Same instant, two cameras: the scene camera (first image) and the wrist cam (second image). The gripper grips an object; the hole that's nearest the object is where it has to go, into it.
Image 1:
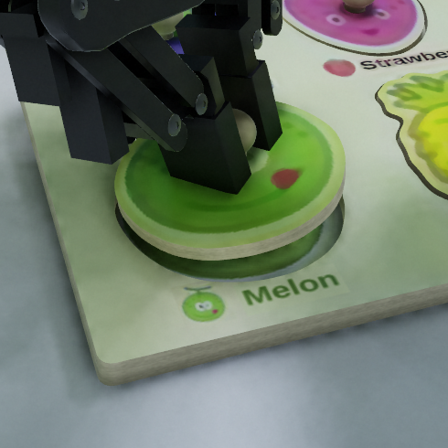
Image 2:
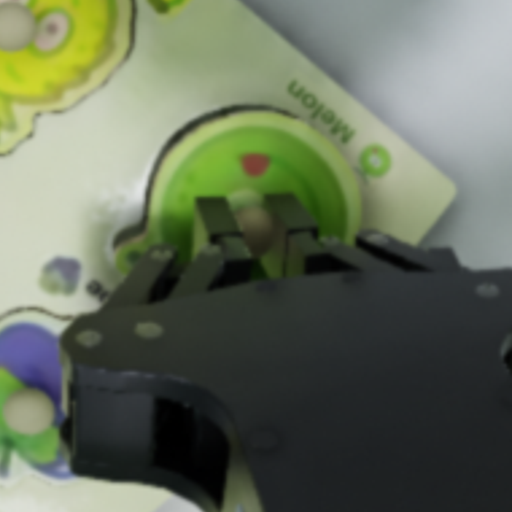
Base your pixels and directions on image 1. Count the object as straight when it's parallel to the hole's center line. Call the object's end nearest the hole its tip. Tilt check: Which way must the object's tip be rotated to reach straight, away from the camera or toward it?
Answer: The tip must be rotated 2° toward the camera.

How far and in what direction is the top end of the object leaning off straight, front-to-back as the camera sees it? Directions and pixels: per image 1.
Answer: 2° toward the camera

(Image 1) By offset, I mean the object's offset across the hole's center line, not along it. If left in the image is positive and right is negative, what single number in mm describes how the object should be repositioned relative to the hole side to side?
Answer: -0.7 mm

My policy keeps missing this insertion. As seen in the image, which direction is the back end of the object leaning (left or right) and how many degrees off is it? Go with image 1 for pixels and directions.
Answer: Left, 10 degrees

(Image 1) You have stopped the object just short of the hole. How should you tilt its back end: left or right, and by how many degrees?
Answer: Right, 10°
